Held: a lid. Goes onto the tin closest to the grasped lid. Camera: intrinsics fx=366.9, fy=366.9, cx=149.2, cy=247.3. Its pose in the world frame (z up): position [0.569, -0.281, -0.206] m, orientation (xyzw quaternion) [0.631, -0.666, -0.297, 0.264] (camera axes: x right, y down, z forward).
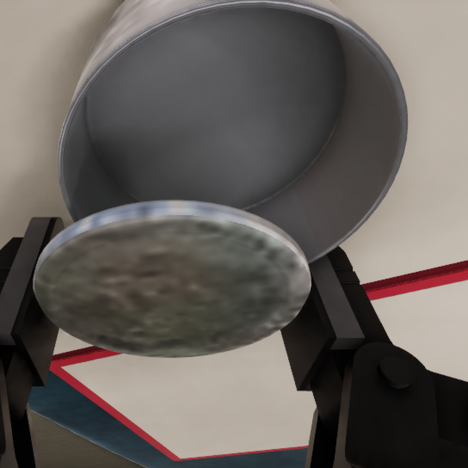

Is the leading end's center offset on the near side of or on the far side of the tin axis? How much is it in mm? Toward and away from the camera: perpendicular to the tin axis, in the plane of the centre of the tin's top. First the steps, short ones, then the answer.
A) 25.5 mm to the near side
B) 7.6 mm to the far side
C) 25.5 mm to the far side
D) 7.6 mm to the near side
Leading end at (169, 294), tin at (223, 190)
Gap along the axis ≈ 2.7 mm
Pushed straight on, it lands at (169, 284)
Its miss has a component of 87.5 px to the far side
Scale that way ≈ 3.43 px/mm
Offset = 87.5 / 3.43 = 25.5 mm
Answer: C
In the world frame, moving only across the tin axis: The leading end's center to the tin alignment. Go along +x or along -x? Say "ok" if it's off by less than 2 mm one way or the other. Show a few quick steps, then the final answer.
Move right ≈ 11.9 mm, along [0.08, -1.00, 0.00]
Move to the far side ≈ -25.5 mm, along [-1.00, -0.08, 0.00]
x: 11.9 × 0.08 + -25.5 × -1.0 = 26.5 mm
Answer: +x
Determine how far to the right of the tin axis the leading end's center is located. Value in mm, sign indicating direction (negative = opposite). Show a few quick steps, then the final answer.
Leading end at (169, 294), tin at (223, 190)
Gap along the axis ≈ 2.7 mm
Pushed straight on, it lands at (169, 284)
Its miss has a component of 59.8 px left
Scale that way ≈ 5.01 px/mm
Offset = 59.8 / 5.01 = 11.9 mm
Answer: -11.9
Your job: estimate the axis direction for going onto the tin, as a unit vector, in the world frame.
[0.00, 0.00, -1.00]
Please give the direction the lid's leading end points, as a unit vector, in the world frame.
[0.08, 0.00, -1.00]
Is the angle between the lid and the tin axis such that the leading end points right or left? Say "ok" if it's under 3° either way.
ok
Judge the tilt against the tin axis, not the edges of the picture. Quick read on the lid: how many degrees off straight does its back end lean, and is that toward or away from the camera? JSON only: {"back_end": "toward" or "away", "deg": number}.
{"back_end": "away", "deg": 5}
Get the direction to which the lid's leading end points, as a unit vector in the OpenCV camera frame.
[0.02, -0.78, 0.62]
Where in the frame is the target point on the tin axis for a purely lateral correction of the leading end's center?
(224, 200)
